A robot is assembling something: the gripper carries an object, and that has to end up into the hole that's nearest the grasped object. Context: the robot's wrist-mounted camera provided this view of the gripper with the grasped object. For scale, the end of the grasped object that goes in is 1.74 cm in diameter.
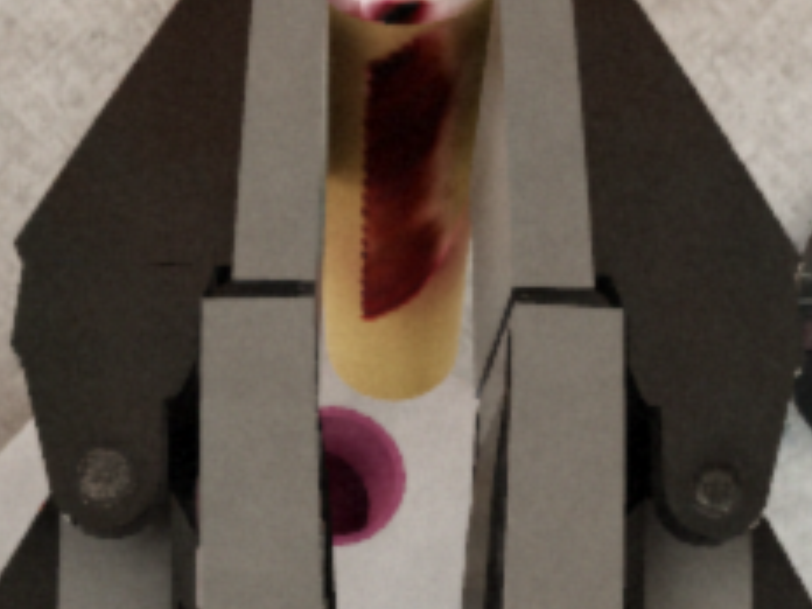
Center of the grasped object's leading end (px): (392, 343)
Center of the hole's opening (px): (335, 475)
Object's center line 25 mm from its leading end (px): (396, 234)
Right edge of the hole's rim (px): (396, 478)
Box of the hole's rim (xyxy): [273, 415, 396, 535]
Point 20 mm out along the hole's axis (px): (364, 436)
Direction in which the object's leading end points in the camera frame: [0.00, 0.61, 0.79]
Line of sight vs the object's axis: 29 degrees
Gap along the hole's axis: 35.3 mm
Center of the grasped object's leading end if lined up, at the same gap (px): (391, 401)
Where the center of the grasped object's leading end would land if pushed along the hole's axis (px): (337, 426)

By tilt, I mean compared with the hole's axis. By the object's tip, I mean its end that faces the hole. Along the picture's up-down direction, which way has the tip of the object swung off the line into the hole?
Downward

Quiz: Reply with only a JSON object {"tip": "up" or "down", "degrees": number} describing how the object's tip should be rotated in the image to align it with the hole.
{"tip": "up", "degrees": 8}

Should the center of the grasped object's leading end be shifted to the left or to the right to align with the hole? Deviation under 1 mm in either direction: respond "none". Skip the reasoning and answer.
none

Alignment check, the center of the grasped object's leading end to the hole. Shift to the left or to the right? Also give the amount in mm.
Left, 0.3 mm

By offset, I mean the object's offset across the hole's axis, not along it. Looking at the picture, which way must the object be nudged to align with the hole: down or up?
Down

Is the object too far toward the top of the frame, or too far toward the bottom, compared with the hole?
Too far toward the top

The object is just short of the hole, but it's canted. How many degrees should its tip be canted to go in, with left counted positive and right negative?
+13°
